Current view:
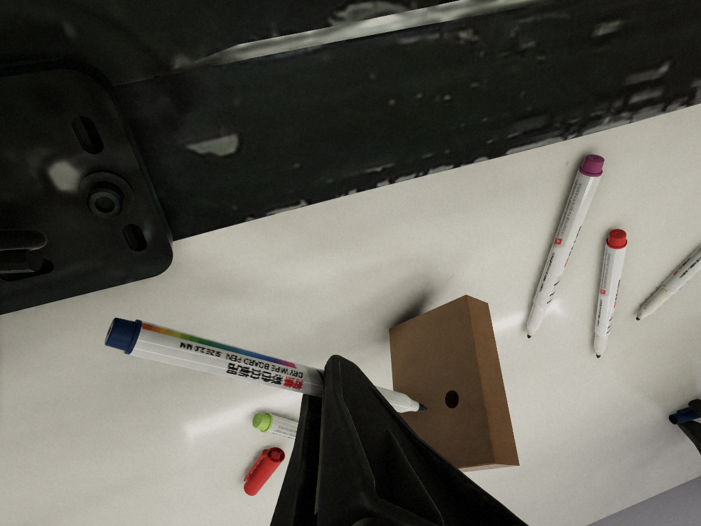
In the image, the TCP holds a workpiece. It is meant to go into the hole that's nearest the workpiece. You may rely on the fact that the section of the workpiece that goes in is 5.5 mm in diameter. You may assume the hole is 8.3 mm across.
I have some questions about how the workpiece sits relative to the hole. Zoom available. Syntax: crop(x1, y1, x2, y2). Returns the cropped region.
crop(370, 370, 480, 480)
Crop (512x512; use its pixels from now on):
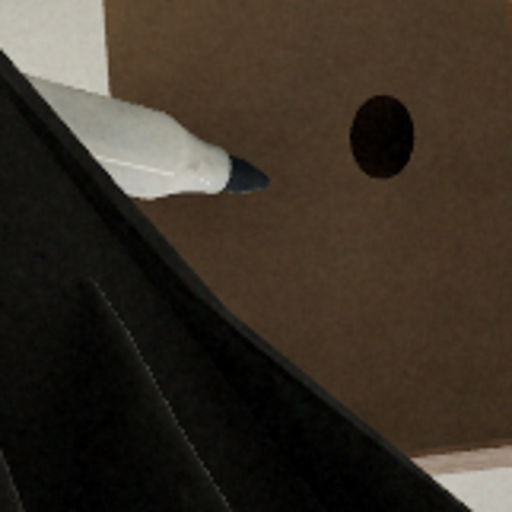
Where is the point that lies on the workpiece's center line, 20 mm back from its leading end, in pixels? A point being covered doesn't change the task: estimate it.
(112, 144)
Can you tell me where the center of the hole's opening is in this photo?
(381, 136)
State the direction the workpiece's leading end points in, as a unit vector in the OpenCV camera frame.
[0.80, 0.34, 0.50]
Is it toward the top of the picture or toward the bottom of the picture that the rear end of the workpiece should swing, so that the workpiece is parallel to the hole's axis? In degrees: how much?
down, 3°
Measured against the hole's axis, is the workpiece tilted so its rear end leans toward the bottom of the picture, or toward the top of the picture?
up
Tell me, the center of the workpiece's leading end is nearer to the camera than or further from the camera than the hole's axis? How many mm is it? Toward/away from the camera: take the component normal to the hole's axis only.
further, 1.7 mm
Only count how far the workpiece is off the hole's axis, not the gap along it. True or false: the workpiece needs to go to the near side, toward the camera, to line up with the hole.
True
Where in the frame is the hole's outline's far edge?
(350, 131)
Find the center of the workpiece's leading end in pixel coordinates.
(266, 182)
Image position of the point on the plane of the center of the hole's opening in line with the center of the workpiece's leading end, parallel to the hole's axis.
(362, 198)
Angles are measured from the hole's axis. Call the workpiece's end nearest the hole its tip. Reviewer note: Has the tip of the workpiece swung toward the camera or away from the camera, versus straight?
The tip has swung 3° toward the camera.
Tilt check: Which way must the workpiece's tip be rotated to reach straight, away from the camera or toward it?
The tip must be rotated 3° away from the camera.
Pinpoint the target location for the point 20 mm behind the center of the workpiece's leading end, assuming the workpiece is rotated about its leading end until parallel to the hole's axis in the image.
(118, 158)
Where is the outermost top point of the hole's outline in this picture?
(386, 94)
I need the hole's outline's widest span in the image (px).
85 px
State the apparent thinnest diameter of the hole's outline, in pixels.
64 px
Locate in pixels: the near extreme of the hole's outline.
(414, 142)
